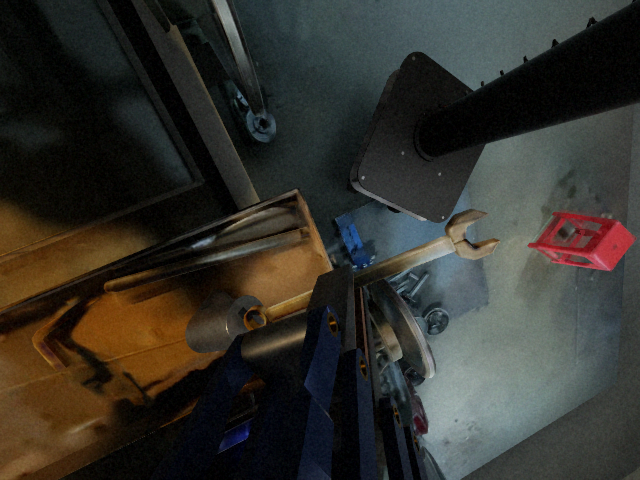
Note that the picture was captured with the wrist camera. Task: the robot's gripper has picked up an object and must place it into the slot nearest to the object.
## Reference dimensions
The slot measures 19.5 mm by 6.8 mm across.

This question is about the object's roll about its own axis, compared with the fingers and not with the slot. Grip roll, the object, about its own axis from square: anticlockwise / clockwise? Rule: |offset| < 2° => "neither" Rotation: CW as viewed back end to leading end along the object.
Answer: Clockwise

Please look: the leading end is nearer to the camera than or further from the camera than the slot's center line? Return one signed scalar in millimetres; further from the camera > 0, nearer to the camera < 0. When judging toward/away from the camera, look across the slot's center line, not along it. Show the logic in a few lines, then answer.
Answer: Leading end at (248, 323), slot at (248, 319)
Gap along the axis ≈ 6.5 mm
Pushed straight in, it lands at (242, 325)
Its miss has a component of 6.9 px nearer to the camera
Scale that way ≈ 1.18 px/mm
Offset = 6.9 / 1.18 = 5.8 mm
Answer: -5.8

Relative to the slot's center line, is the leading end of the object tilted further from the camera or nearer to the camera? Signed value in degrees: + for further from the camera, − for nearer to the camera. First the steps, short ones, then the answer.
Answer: Leading end at (248, 323)
50 mm back along its center line: (307, 299)
If it were straight, that would be at (303, 310)
The difference has a component of 7.6 px further from the camera
At about 0.98 px/mm, that's 7.6 / 0.98 = 7.8 mm
Its back end leans asin(7.8 / 50) = 9° that way, so its leading end points nearer to the camera
Answer: -9

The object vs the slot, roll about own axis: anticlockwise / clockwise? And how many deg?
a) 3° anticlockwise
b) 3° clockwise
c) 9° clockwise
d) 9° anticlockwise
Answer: c

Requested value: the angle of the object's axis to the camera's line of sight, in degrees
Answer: 47

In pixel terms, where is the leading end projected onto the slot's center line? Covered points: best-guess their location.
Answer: (254, 317)
